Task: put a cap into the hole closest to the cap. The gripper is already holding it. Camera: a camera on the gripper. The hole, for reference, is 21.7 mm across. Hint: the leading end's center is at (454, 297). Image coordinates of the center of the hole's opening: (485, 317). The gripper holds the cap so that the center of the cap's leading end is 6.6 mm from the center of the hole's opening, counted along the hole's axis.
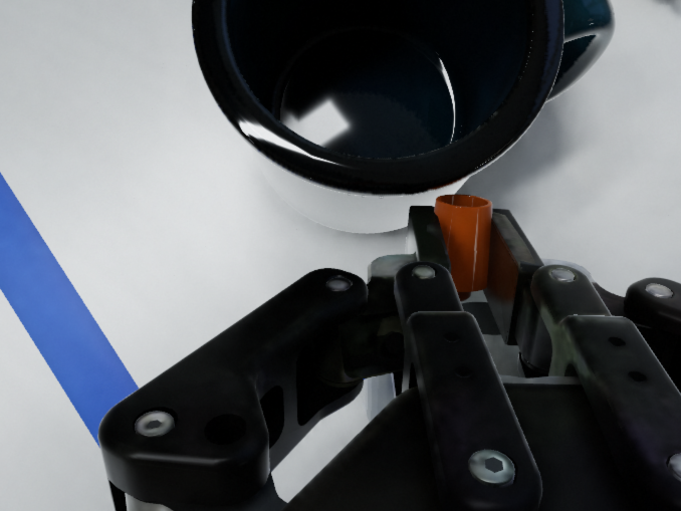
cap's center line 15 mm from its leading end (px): (459, 247)
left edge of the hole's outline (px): (448, 313)
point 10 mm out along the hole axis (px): (488, 285)
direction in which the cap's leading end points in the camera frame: [-0.05, 0.95, 0.30]
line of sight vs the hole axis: 65°
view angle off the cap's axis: 68°
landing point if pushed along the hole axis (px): (452, 318)

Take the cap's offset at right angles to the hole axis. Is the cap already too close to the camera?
Yes

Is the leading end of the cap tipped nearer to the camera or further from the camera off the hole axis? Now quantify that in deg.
1° nearer

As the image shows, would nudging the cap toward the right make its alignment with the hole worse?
No
